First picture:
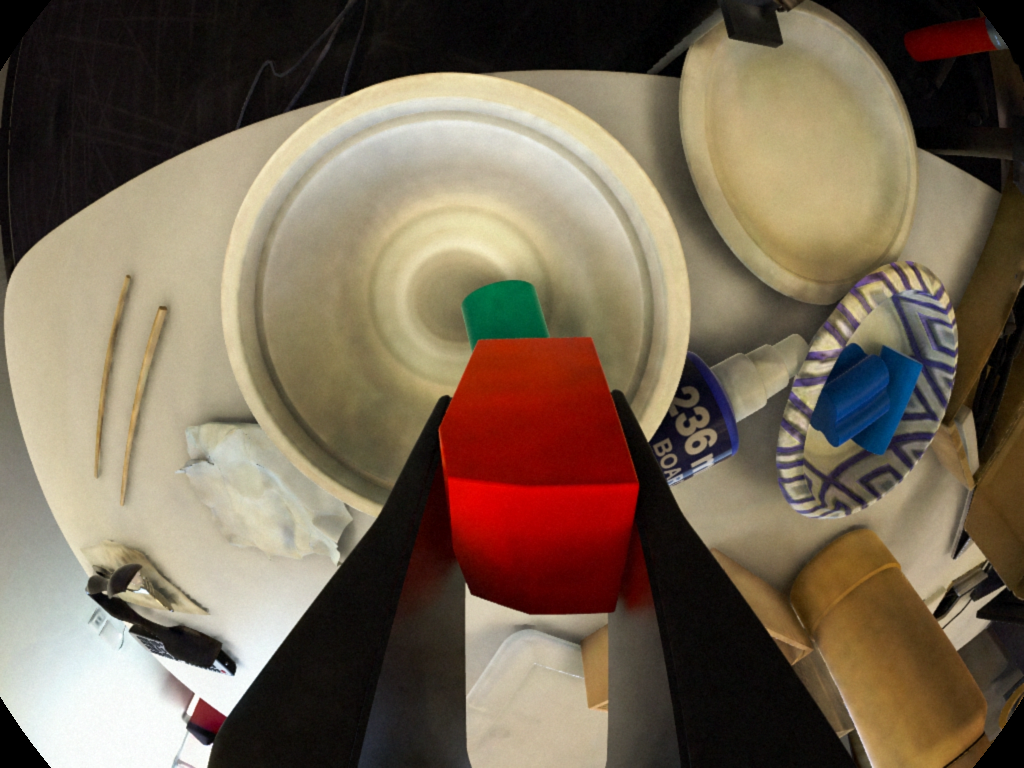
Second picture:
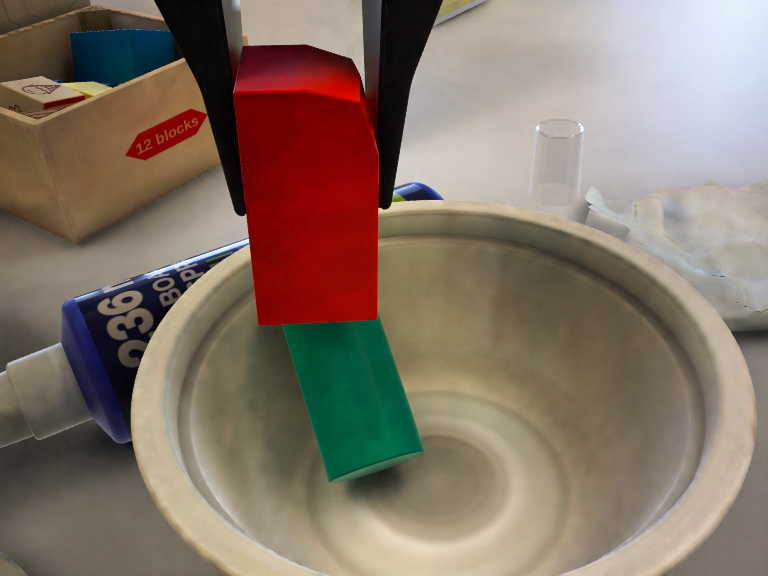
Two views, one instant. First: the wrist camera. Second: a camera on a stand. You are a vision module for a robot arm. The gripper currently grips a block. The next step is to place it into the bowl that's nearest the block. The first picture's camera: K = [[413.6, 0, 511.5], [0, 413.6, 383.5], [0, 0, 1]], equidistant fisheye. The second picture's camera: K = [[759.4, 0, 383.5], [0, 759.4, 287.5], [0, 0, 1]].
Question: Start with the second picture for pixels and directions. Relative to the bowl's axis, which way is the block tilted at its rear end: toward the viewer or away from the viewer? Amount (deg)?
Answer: 1 degree away

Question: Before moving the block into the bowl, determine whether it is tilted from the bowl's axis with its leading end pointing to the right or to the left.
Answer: Left

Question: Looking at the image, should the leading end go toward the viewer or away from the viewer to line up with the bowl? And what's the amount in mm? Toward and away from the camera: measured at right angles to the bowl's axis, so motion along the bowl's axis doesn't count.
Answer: 9.2 mm toward

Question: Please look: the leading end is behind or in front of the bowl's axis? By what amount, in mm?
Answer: 9.2 mm behind

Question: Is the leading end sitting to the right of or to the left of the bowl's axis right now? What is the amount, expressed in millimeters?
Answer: 29.5 mm left

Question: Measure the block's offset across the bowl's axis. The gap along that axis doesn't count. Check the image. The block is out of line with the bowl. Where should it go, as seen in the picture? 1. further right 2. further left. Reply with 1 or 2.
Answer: 1

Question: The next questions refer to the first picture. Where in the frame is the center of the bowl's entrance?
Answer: x=433, y=340

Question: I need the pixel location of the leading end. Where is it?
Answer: x=536, y=389

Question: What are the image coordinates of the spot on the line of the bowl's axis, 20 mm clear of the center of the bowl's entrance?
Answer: x=419, y=364

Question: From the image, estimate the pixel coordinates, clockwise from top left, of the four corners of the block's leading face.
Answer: x=477, y=339, x=592, y=336, x=588, y=435, x=486, y=436

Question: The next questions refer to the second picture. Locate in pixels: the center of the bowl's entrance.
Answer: x=435, y=349

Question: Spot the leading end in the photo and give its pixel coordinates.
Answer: x=317, y=289

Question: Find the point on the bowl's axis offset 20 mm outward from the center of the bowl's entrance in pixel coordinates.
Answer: x=434, y=287

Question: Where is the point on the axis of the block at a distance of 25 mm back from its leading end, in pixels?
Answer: x=312, y=204

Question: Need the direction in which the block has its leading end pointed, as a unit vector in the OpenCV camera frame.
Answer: [-0.01, 0.81, 0.58]

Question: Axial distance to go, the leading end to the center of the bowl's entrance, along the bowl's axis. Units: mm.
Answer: 15.4 mm

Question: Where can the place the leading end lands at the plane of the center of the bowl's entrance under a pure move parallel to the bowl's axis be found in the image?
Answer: x=323, y=334

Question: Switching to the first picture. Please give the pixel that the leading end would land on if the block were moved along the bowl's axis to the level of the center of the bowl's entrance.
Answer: x=533, y=368
